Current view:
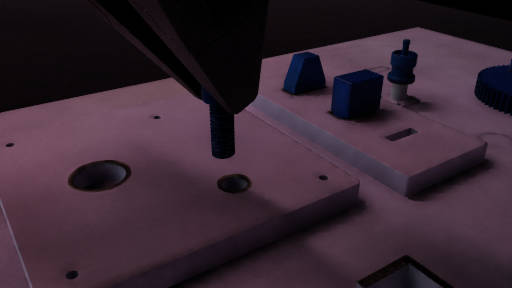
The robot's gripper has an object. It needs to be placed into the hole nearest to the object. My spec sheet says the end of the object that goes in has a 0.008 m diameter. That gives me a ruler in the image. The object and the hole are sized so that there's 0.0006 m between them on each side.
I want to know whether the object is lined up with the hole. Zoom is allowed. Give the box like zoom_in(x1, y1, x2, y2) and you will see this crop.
zoom_in(140, 50, 290, 200)
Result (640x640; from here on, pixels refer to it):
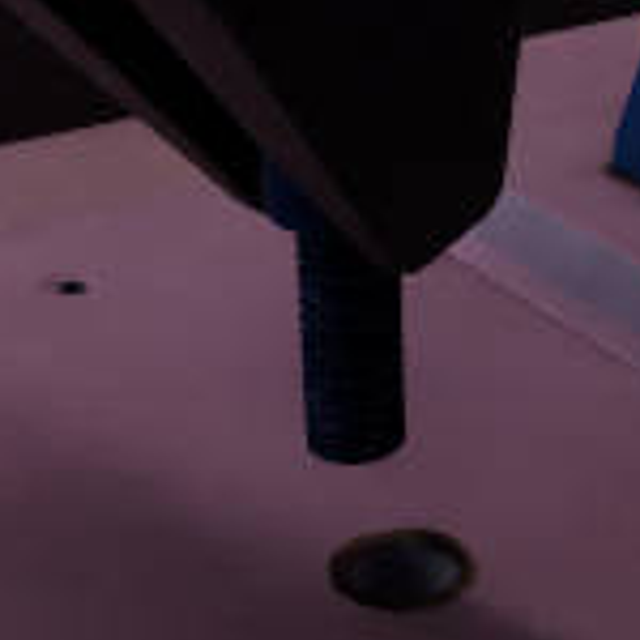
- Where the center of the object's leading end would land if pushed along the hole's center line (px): (359, 573)
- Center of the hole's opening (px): (403, 568)
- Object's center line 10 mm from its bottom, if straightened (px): (352, 327)
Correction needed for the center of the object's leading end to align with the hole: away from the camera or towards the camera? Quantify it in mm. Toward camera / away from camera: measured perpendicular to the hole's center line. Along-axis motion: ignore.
0.5 mm away
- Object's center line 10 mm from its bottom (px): (351, 328)
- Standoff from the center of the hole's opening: 12.5 mm
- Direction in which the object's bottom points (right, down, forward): [0.00, 0.88, 0.47]
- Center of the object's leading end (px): (355, 440)
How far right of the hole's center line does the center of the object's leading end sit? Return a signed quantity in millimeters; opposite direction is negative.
-3.7
